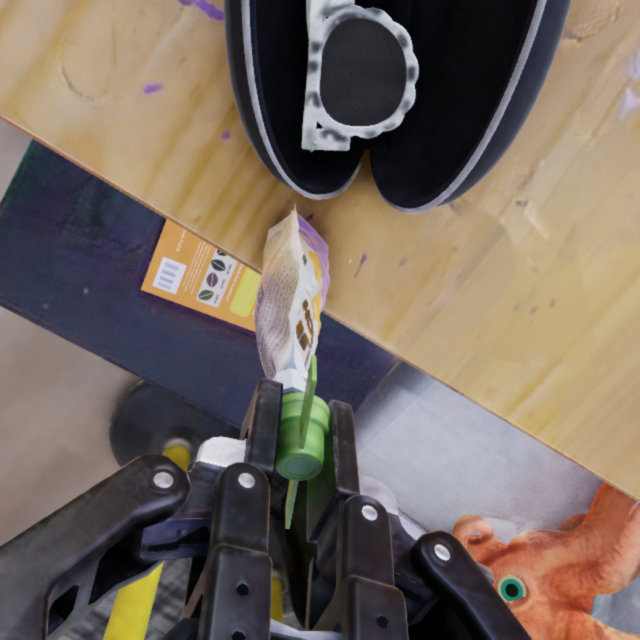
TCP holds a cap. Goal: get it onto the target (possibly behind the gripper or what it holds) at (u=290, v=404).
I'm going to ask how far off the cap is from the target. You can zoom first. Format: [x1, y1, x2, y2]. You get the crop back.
[210, 330, 370, 490]
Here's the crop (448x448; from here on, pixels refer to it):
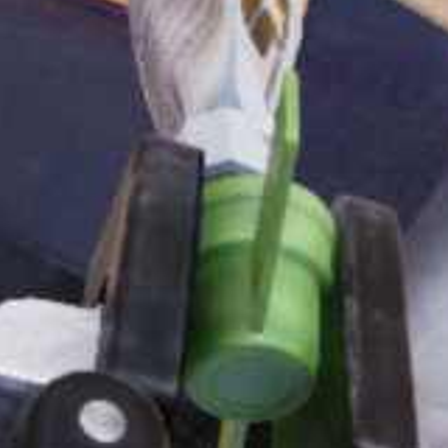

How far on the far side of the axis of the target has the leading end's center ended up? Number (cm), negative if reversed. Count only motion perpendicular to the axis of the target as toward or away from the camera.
-0.2

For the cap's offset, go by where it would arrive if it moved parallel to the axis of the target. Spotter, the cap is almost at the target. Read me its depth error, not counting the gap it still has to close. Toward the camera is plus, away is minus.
+2 mm

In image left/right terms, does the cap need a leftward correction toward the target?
Yes

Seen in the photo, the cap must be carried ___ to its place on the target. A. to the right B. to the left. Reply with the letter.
B

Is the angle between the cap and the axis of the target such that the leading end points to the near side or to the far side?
near side

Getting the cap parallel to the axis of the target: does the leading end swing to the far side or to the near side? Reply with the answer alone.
far side

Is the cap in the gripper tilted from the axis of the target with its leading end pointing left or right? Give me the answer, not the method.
right

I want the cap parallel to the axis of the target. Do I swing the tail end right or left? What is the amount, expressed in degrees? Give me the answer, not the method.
right, 3 degrees

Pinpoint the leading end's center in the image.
x=249, y=231

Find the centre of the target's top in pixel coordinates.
x=225, y=208

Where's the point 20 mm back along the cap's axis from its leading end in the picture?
x=251, y=386

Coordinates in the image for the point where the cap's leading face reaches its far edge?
x=253, y=286

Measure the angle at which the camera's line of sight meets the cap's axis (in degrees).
49 degrees

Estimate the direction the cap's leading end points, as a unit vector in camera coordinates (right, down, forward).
[-0.04, -0.64, 0.77]

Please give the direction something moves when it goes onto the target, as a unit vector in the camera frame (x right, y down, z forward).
[-0.07, -0.40, 0.91]

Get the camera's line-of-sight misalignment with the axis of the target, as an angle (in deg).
32 degrees

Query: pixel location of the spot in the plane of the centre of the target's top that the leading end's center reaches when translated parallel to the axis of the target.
x=246, y=193

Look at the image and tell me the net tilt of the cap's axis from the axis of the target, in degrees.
16 degrees
